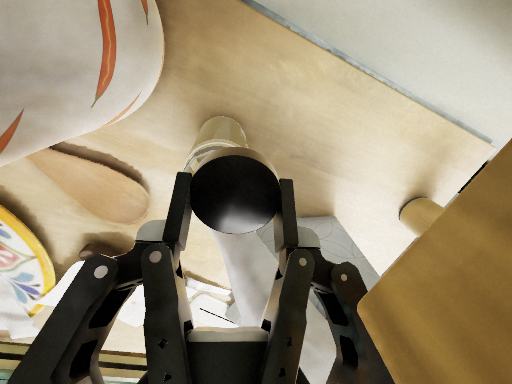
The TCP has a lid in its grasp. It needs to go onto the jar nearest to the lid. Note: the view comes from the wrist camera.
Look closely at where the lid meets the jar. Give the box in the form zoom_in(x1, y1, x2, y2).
zoom_in(140, 110, 340, 310)
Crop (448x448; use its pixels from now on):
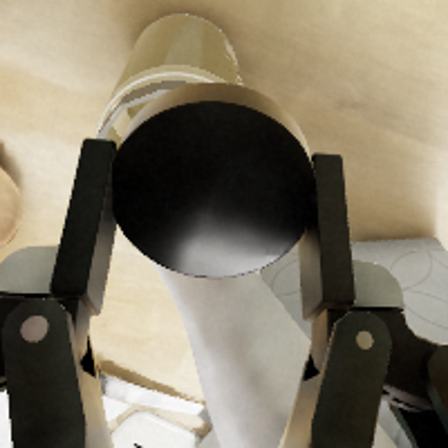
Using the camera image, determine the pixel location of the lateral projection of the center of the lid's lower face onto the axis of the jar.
[175, 178]
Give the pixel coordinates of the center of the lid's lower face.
[215, 174]
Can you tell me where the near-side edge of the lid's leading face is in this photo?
[219, 80]
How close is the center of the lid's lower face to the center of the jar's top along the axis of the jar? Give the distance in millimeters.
6.3 mm
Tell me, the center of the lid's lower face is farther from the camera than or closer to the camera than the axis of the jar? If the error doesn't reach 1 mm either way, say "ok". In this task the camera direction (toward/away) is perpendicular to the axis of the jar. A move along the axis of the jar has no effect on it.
Closer
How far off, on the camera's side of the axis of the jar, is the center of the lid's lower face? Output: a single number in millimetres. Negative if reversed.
+1.6
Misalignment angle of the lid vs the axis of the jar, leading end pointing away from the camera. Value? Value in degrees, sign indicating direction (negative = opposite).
-1
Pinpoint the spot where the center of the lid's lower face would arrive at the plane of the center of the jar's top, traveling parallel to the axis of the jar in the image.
[214, 163]
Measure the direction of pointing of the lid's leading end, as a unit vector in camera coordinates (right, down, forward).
[-0.04, -0.49, 0.87]
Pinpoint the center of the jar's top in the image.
[176, 167]
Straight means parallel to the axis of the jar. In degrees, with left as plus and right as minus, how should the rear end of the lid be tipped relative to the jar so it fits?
-4°
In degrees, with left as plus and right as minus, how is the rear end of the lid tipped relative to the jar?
+4°
